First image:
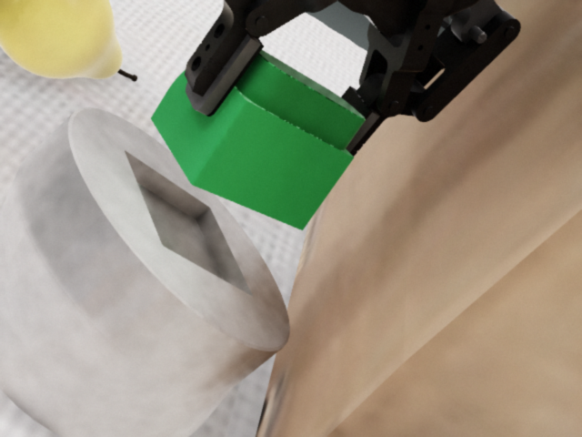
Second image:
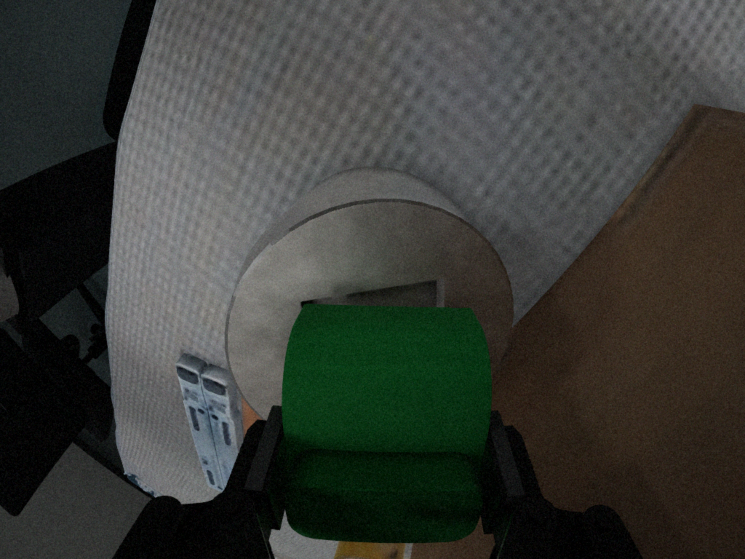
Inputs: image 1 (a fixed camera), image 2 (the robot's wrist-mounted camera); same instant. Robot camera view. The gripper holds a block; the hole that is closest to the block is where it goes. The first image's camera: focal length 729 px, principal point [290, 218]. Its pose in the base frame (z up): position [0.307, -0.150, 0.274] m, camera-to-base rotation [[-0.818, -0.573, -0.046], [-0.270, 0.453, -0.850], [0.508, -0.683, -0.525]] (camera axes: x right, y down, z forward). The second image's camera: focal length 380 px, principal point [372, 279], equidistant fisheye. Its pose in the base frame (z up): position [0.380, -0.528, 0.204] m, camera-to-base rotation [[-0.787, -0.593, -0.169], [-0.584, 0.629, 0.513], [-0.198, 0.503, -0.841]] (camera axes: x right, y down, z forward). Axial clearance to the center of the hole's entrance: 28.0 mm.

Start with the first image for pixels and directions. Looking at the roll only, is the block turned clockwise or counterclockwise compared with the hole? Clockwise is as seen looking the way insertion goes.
clockwise
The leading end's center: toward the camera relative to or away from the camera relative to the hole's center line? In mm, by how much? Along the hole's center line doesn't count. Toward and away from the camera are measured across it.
away, 2.3 mm
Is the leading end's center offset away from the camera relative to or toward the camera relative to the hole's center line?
away
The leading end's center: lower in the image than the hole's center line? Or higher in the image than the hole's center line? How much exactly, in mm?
higher, 6.3 mm
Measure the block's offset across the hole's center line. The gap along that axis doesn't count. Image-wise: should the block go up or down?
Down
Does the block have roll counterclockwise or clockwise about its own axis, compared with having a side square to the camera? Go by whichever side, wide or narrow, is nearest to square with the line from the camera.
counterclockwise
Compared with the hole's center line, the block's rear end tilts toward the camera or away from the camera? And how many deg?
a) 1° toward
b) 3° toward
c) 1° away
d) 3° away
b
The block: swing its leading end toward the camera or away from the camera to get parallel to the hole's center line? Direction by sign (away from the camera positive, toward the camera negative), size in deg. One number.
-3
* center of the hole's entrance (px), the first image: [189, 224]
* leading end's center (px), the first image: [225, 173]
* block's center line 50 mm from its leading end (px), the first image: [286, 80]
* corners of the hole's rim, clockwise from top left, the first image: [123, 149], [210, 207], [253, 297], [162, 245]
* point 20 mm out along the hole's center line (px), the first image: [221, 196]
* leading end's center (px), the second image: [385, 379]
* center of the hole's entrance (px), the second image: [379, 350]
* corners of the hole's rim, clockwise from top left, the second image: [299, 301], [444, 278], [442, 387], [322, 411]
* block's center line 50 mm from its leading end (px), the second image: [385, 470]
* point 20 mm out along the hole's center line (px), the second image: [389, 377]
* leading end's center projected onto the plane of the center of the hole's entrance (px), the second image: [371, 341]
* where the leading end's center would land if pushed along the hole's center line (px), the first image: [181, 212]
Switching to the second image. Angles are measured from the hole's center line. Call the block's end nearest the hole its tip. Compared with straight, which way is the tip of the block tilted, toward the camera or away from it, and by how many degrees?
Away from the camera, 11°
